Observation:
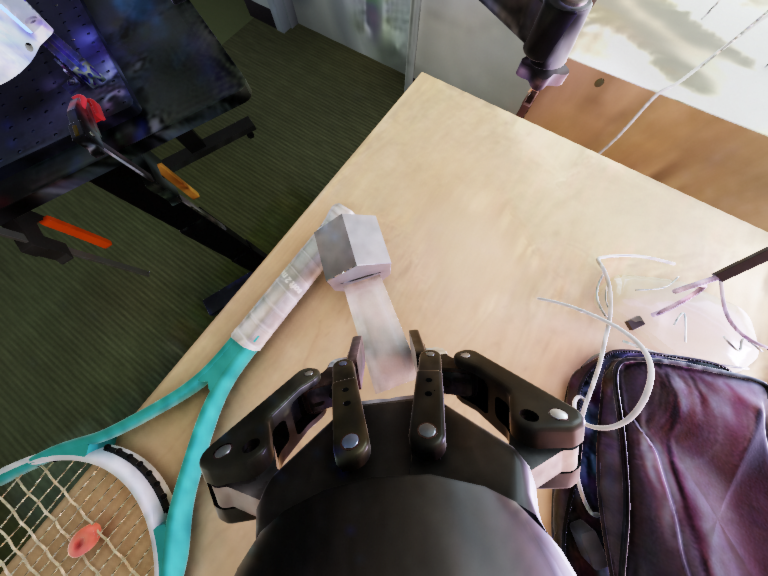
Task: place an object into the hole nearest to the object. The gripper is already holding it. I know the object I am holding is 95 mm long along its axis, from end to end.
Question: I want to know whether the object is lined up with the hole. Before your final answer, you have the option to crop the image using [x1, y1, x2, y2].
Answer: [280, 240, 440, 400]
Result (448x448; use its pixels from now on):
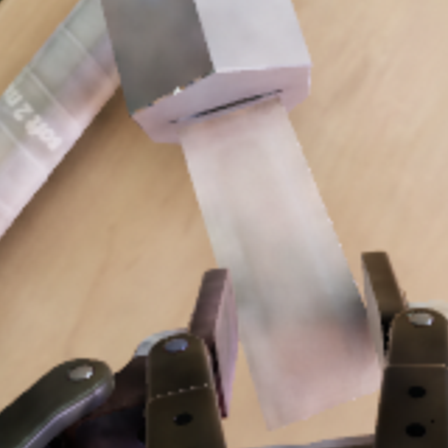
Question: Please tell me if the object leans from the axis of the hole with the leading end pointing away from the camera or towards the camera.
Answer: Away
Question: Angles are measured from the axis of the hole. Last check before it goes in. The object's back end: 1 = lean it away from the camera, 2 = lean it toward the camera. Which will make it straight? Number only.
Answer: 1
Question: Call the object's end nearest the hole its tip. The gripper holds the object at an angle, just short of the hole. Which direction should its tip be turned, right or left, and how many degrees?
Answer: Right, 3 degrees
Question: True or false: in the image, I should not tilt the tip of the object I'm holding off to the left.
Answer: True
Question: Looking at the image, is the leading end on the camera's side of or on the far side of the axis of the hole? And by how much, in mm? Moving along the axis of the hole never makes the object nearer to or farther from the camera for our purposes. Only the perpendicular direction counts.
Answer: Unclear from this view: somewhere between 8.0 mm to the camera's side and 5.0 mm to the far side. I'd look again from closer, or from another side.
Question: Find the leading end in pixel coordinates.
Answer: (228, 113)
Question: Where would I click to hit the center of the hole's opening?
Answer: (226, 106)
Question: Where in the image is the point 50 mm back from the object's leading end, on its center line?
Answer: (277, 249)
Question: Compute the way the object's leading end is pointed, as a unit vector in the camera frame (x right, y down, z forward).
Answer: [-0.33, -0.82, 0.47]
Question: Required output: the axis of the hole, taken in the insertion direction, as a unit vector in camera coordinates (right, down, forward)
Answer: [-0.29, -0.93, 0.24]
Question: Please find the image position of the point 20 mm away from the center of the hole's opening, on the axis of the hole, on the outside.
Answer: (243, 162)
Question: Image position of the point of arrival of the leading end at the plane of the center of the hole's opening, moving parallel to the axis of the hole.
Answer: (226, 106)
